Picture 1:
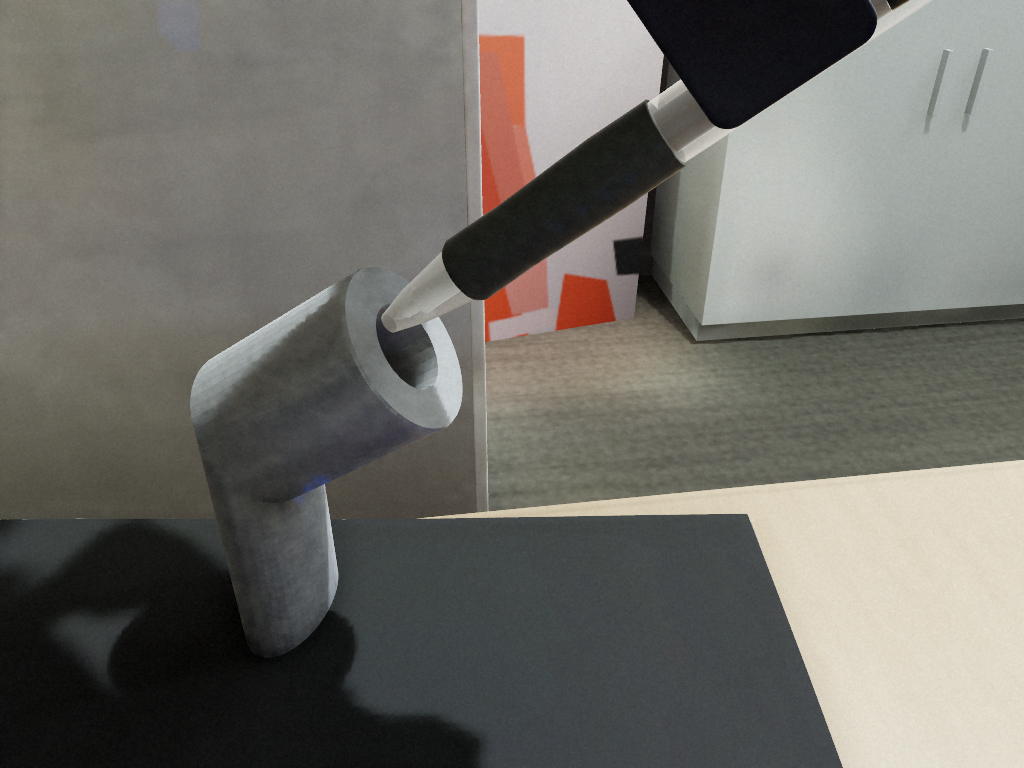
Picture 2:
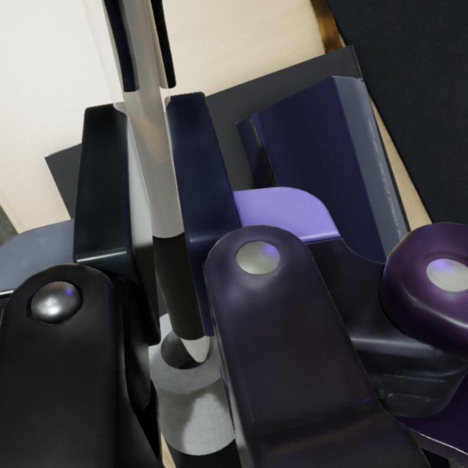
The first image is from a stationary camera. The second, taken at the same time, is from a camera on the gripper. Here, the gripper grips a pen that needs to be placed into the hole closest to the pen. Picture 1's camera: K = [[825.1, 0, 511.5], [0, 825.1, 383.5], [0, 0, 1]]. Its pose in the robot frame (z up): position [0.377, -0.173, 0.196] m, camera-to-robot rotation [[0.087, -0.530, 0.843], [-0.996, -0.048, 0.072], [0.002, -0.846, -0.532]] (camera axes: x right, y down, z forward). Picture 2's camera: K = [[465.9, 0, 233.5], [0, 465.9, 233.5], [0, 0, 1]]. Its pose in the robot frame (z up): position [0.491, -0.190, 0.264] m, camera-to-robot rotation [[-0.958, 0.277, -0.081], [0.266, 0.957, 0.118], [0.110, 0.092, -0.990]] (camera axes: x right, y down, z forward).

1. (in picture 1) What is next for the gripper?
Swing the pen's back end 5° toward the bottom of the picture, pivoting on its leading end. Shift the pen 5.1 mm toward the bottom of the picture and 5.0 mm away from the viewer. Then slide it straight in.
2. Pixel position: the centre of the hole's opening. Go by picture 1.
(408, 346)
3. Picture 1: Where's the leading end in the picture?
(389, 323)
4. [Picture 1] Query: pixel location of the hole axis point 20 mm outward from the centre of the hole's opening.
(499, 297)
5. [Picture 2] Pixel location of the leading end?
(200, 356)
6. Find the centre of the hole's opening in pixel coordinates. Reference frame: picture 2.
(187, 346)
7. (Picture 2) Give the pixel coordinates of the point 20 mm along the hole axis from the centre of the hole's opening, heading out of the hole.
(177, 303)
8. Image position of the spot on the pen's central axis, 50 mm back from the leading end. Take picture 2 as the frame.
(174, 238)
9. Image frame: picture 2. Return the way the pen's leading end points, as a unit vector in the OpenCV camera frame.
[0.07, 0.71, 0.70]
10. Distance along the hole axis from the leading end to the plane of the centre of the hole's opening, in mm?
1.9 mm
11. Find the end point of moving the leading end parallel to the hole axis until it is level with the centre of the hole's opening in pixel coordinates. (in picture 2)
(201, 360)
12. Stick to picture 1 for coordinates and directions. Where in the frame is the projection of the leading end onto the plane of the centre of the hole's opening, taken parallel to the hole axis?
(380, 328)
